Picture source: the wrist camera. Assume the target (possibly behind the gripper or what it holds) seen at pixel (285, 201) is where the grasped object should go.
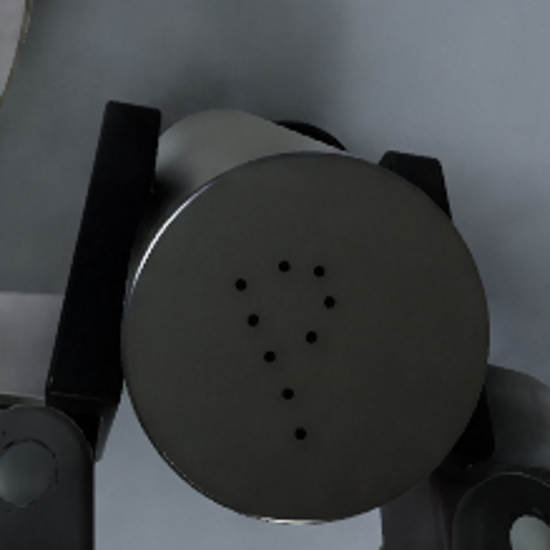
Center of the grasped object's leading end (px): (222, 192)
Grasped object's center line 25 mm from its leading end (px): (237, 218)
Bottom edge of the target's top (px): (284, 278)
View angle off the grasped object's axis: 10°
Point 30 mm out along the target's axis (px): (342, 253)
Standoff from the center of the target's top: 8.4 mm
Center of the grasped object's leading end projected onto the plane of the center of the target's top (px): (213, 181)
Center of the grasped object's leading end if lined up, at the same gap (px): (299, 213)
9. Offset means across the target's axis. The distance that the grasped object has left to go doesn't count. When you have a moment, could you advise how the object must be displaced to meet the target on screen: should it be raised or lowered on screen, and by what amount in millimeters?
Lowered, 5.0 mm
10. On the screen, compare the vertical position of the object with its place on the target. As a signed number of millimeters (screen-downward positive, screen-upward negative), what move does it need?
+5.0 mm
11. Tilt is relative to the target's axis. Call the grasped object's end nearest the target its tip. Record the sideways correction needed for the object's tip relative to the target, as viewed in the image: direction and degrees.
Left, 8°
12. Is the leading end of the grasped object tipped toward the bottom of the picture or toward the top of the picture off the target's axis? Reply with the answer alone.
Down
